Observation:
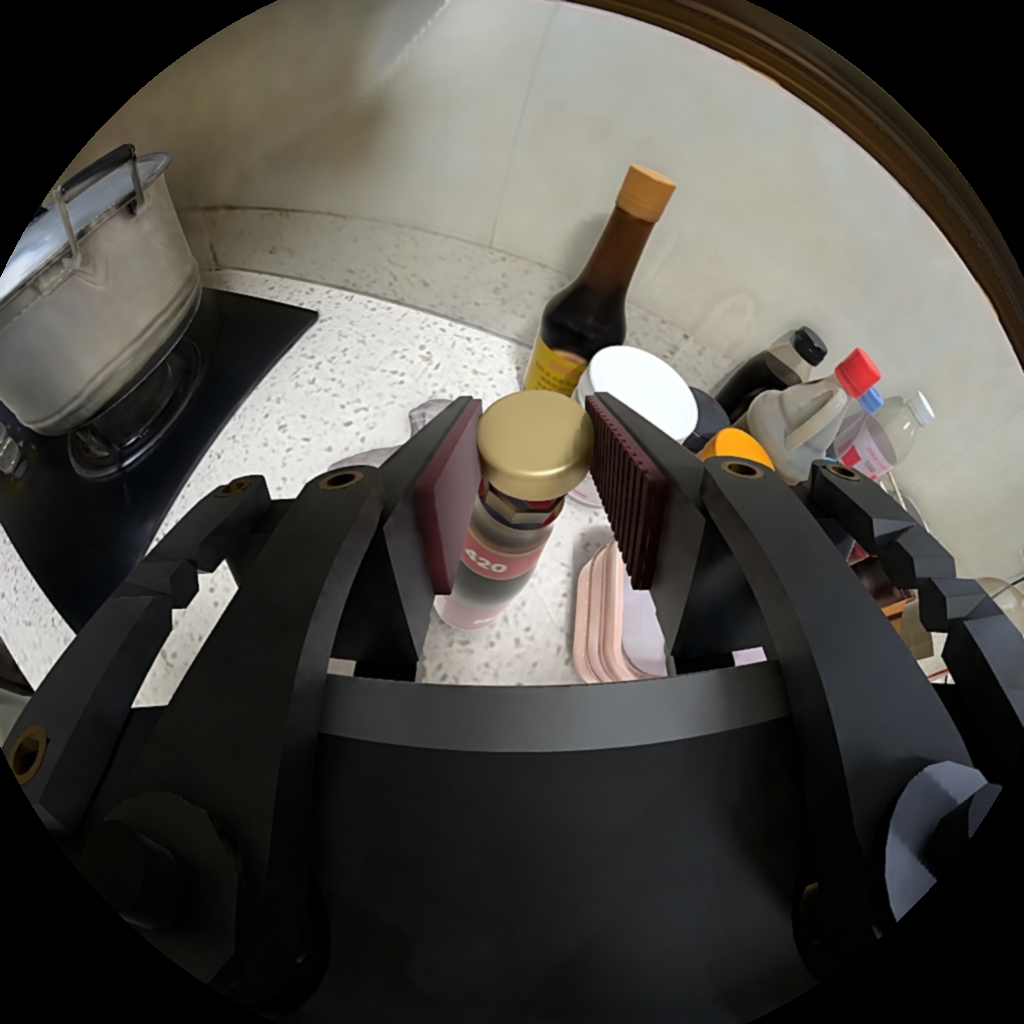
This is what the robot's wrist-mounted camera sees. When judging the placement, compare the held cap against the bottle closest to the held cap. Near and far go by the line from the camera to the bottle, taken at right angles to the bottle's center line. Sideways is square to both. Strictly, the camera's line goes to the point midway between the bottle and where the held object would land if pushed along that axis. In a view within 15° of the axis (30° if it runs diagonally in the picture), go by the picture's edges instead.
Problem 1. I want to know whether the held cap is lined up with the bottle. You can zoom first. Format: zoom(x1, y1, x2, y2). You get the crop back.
zoom(420, 370, 610, 560)
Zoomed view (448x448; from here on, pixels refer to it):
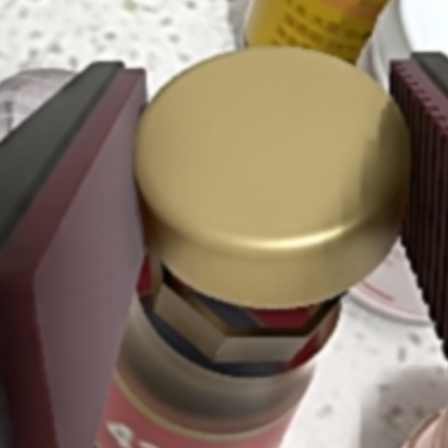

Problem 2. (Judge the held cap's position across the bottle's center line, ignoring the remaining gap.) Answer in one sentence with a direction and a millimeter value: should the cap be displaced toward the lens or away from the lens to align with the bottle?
It should be displaced 1.6 mm toward the lens.

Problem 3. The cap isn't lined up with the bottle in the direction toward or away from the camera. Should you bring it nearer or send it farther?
Nearer

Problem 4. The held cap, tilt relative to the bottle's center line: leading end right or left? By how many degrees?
right, 17°

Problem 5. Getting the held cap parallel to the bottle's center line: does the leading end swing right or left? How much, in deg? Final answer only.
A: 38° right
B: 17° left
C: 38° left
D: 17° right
B

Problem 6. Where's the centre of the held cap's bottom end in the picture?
[272, 198]

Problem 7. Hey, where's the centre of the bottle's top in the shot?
[256, 248]

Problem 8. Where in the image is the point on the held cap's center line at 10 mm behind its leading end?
[271, 145]

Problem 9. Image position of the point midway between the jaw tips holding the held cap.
[269, 140]

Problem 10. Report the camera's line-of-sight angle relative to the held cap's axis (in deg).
39°

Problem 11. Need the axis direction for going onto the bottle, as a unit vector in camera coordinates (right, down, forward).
[-0.21, 0.41, 0.89]

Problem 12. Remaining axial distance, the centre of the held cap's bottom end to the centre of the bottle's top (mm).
9.4 mm

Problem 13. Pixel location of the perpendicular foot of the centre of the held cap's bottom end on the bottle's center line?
[274, 211]

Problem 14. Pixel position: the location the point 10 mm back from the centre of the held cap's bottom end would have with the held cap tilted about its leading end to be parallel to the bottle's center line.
[294, 153]
